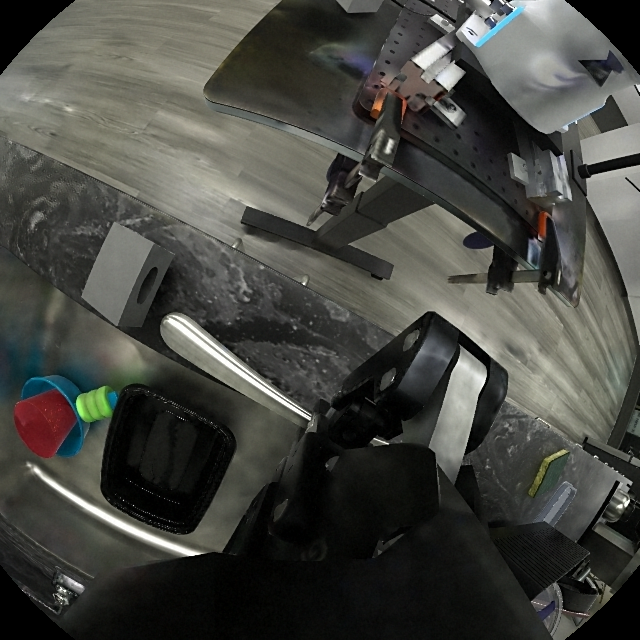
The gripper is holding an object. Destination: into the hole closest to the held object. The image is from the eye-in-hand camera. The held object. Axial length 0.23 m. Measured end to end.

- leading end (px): (162, 319)
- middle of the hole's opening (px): (147, 285)
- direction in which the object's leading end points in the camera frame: [-0.83, -0.55, -0.06]
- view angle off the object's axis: 67 degrees
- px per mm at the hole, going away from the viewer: 1.1
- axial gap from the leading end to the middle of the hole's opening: 13.0 mm
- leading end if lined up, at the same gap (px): (163, 296)
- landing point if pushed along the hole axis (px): (146, 309)
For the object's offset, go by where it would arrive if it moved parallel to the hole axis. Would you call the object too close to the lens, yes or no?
No
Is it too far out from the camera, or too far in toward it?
Too far out from the camera, 11.4 mm.
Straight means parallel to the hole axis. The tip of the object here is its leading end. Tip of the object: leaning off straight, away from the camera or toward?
Toward
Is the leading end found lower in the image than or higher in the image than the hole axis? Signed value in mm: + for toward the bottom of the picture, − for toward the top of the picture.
11.0
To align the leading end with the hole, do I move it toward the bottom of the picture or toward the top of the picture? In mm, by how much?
up, 11.0 mm
